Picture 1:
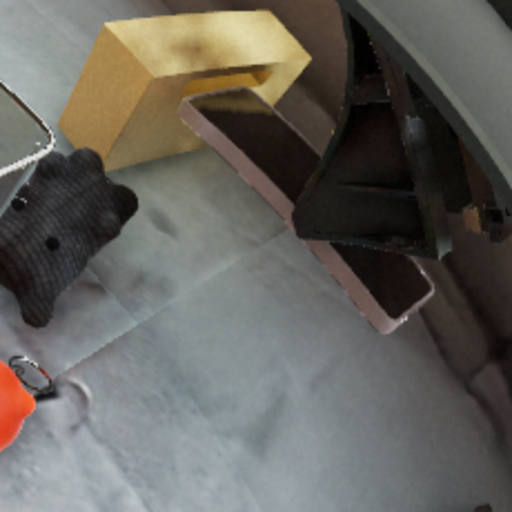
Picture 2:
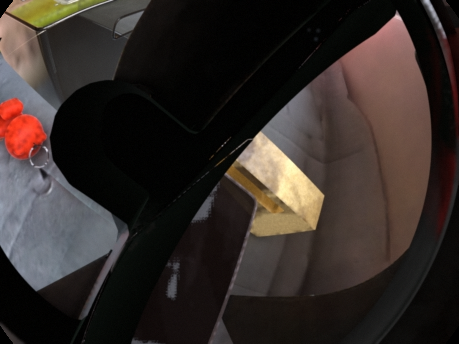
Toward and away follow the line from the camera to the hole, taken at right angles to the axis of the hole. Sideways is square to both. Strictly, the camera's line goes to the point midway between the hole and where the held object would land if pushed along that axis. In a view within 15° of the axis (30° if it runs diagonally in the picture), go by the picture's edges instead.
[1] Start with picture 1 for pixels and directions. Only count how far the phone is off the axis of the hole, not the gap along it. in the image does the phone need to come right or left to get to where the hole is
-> right
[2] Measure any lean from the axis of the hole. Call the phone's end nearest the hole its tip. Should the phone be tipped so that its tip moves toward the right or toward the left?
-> Its tip should move toward the right.
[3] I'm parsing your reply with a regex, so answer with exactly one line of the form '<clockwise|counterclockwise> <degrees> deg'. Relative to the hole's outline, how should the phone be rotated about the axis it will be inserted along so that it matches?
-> counterclockwise 6 deg
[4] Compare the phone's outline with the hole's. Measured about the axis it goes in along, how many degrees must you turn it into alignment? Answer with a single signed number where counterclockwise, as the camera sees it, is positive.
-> +6 degrees
